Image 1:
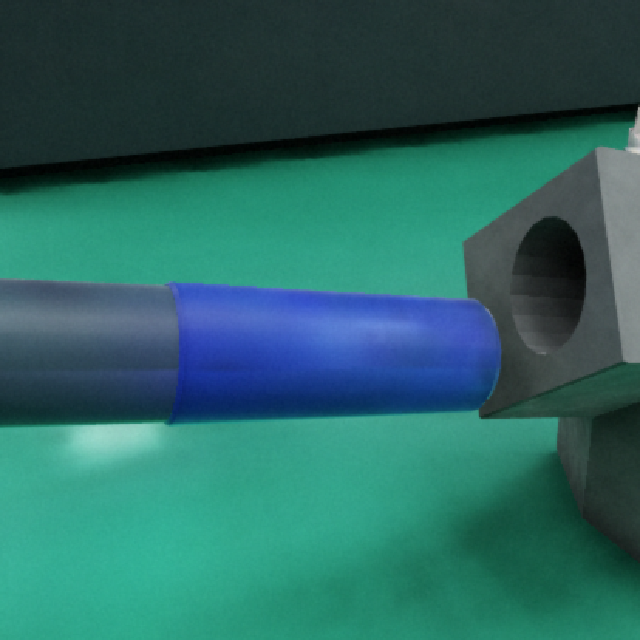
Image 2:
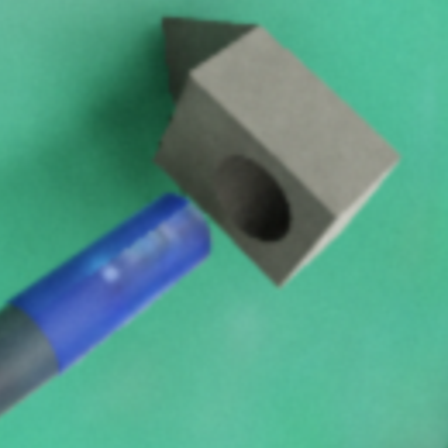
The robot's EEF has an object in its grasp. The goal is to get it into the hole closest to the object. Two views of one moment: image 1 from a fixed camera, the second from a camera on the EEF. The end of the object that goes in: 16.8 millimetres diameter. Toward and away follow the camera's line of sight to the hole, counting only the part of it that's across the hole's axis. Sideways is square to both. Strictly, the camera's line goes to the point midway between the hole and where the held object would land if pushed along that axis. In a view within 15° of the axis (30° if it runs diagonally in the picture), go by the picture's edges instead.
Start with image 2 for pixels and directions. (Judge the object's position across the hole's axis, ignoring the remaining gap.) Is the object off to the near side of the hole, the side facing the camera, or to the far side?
far
